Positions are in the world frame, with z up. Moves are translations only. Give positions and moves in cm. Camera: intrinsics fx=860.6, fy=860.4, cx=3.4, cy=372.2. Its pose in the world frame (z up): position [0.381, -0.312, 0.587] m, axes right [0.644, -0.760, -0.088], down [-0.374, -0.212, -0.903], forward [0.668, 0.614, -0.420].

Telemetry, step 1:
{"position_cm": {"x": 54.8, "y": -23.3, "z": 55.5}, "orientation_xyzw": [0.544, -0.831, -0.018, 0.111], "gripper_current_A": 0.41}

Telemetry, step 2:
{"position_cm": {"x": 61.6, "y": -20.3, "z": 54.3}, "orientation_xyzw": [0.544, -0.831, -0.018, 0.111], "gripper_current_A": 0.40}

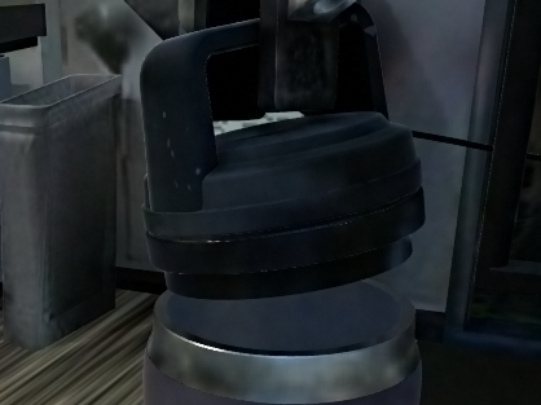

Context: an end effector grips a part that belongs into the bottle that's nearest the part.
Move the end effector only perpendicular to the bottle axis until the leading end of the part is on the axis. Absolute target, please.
{"x": 62.4, "y": -19.9, "z": 54.3}
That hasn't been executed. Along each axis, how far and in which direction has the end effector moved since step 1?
{"x": 6.8, "y": 3.0, "z": -1.2}
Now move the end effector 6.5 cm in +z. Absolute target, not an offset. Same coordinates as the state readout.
{"x": 61.6, "y": -20.3, "z": 60.8}
